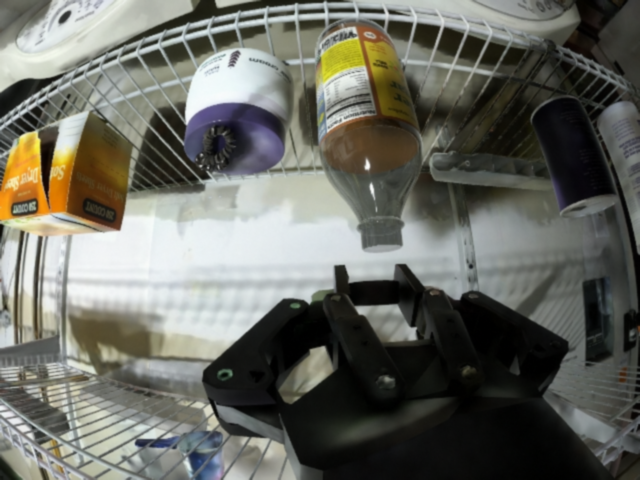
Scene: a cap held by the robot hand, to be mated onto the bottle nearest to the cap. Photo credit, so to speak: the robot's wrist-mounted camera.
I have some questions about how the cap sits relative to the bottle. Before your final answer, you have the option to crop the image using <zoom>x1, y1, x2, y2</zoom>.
<zoom>310, 190, 440, 320</zoom>
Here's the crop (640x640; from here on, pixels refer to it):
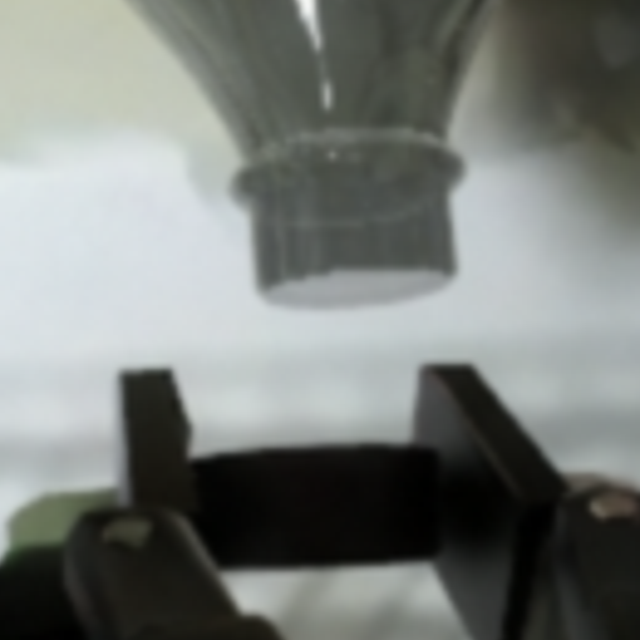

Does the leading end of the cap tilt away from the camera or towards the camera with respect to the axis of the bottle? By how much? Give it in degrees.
Away, 1°

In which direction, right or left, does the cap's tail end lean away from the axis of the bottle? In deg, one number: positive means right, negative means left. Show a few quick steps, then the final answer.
Leading end at (310, 458)
10 mm back along its center line: (313, 543)
If it were straight, that would be at (314, 543)
The difference has a component of 0.9 px left
At about 8.61 px/mm, that's 0.9 / 8.61 = 0.1 mm
Its tail end leans asin(0.1 / 10) = 1° that way, so its leading end points right
So: -1
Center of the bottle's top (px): (356, 291)
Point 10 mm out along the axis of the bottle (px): (361, 374)
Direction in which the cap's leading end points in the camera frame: [-0.01, -0.97, 0.25]
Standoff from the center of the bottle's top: 19.8 mm
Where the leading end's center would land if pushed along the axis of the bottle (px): (301, 292)
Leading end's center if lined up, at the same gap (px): (366, 456)
